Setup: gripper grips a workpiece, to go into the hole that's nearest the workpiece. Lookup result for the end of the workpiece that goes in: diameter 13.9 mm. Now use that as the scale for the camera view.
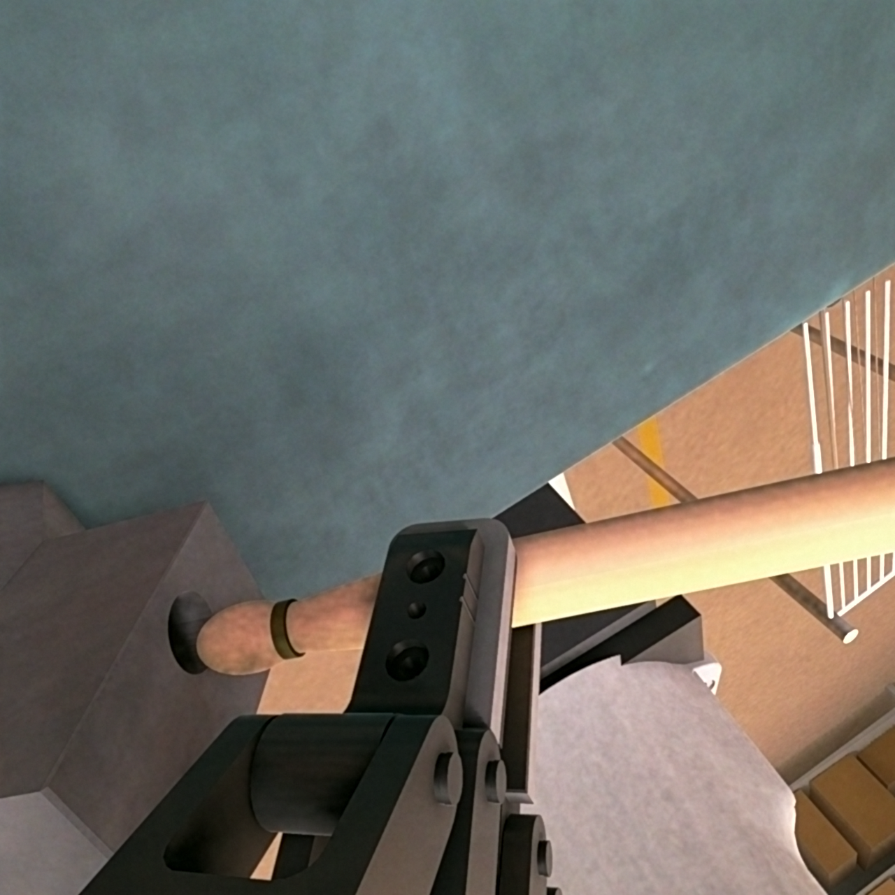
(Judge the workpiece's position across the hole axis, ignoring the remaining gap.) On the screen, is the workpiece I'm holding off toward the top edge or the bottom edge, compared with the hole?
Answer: bottom
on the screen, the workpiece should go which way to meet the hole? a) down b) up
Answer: b
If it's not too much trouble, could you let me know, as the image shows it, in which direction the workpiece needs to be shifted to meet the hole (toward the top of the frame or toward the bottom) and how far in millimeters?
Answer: Toward the top of the frame, 3.3 mm
